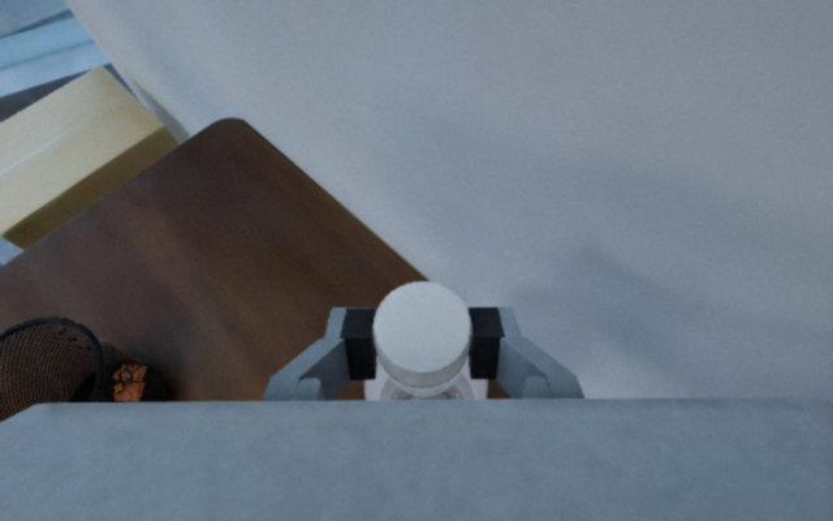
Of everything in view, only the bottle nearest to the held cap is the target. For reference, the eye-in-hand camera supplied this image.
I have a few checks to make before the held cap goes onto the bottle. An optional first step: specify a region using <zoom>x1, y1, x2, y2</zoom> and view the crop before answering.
<zoom>370, 290, 580, 500</zoom>
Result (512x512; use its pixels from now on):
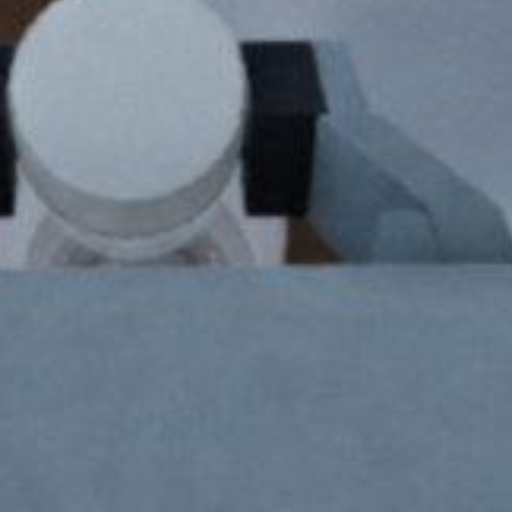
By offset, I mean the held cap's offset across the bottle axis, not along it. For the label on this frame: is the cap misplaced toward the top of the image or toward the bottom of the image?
Bottom
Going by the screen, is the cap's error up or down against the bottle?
The error is down on the screen.
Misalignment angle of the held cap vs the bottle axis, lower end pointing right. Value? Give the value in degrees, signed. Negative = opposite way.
-0.9
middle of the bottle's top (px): (131, 153)
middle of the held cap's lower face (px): (128, 127)
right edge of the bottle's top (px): (232, 152)
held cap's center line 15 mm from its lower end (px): (128, 92)
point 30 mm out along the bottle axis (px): (128, 97)
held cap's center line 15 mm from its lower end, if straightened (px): (126, 94)
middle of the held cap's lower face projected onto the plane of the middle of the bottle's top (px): (131, 179)
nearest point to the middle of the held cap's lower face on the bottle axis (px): (128, 97)
